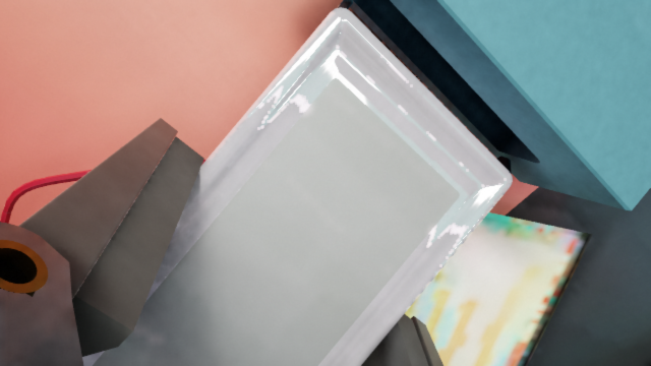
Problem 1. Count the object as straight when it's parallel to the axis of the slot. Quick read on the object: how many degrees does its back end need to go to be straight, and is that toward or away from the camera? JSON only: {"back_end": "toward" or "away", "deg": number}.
{"back_end": "toward", "deg": 1.5}
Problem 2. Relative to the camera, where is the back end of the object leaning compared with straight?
Away from the camera
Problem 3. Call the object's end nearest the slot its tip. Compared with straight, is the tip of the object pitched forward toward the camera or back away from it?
The tip is pitched forward toward the camera.
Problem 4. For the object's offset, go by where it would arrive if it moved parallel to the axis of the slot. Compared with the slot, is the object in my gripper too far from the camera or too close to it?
It's too far from the camera.
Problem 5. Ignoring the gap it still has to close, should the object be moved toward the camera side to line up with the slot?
Yes
